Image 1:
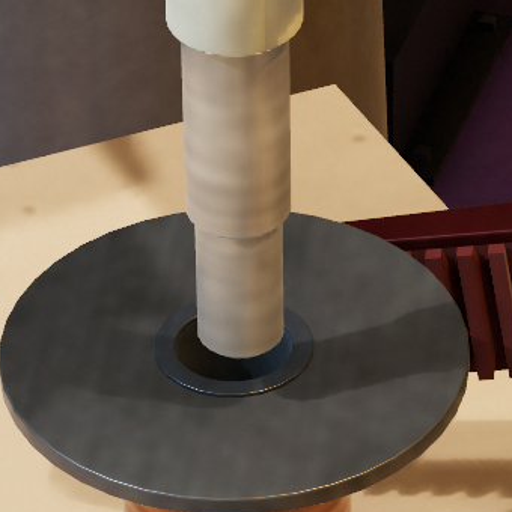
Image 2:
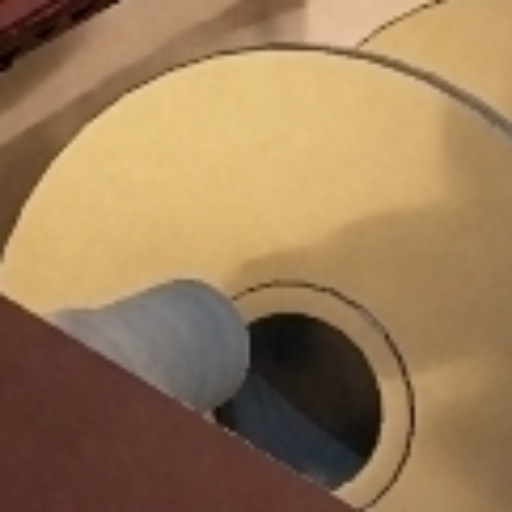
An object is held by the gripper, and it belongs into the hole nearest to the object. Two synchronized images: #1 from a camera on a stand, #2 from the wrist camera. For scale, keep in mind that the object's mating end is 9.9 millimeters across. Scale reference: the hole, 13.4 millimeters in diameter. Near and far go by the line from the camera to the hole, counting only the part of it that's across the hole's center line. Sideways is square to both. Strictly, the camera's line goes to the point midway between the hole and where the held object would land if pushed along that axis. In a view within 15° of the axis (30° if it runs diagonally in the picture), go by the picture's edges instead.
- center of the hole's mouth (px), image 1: (233, 344)
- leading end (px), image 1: (240, 336)
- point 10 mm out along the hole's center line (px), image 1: (232, 276)
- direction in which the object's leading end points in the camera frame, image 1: [0.02, 0.78, 0.62]
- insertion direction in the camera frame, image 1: [0.03, 0.79, 0.61]
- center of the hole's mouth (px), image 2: (295, 404)
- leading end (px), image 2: (194, 342)
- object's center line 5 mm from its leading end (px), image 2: (166, 354)
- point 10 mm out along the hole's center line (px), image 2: (245, 434)
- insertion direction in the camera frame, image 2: [0.44, -0.04, 0.90]
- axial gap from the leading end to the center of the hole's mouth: 7 mm
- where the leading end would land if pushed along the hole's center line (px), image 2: (231, 324)
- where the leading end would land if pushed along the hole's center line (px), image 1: (241, 385)
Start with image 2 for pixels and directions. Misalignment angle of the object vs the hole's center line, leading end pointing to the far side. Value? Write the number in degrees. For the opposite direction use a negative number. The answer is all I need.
0
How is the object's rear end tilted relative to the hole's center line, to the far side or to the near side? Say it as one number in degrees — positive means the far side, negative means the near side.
0
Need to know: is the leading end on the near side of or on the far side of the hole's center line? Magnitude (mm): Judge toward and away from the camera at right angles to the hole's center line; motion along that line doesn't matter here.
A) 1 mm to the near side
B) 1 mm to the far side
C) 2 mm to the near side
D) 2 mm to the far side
D
